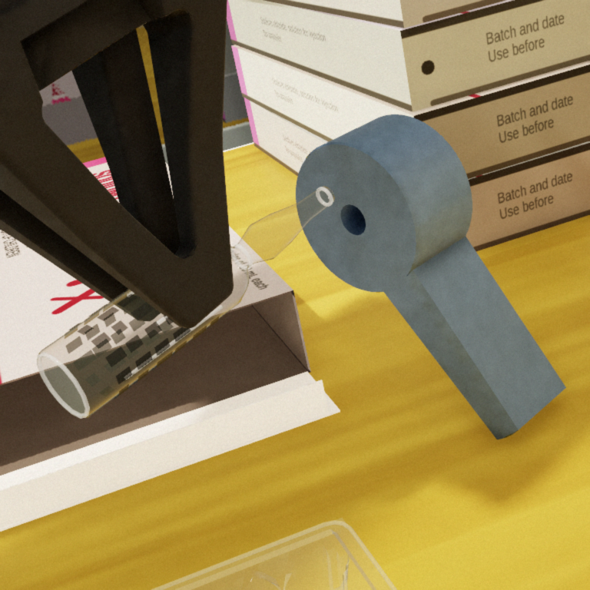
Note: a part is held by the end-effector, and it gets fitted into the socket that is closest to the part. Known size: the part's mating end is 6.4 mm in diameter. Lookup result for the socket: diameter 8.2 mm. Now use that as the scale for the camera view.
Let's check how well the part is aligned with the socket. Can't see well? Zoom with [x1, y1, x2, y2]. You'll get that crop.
[250, 80, 440, 270]
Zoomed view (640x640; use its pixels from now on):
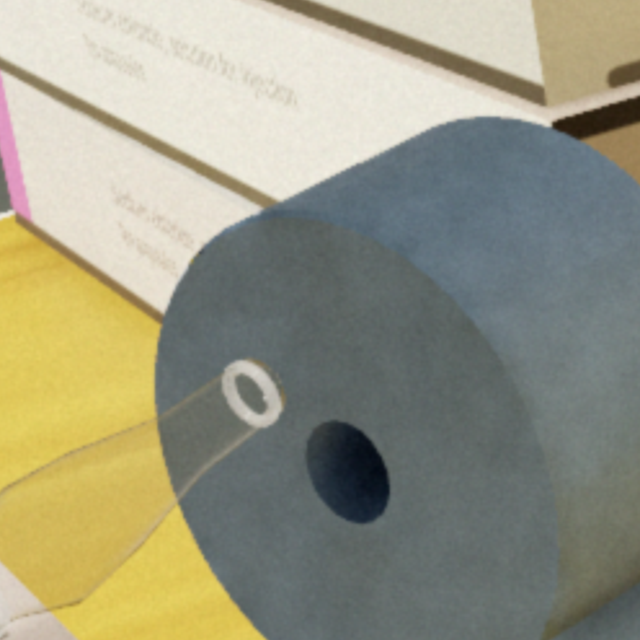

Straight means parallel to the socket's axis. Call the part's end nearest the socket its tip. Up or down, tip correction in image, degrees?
Down 6°

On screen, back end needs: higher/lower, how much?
Higher, 6°

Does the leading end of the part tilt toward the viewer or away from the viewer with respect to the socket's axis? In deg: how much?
toward, 5 deg

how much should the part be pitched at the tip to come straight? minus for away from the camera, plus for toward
-5°

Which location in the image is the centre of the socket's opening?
(347, 472)

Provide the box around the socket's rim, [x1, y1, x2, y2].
[306, 420, 389, 523]

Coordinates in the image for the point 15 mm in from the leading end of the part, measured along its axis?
(139, 475)

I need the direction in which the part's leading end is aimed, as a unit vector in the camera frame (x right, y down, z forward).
[0.67, -0.52, 0.52]

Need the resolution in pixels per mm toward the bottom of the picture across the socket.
13.5

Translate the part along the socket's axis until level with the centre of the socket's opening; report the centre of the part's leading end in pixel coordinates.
(308, 358)
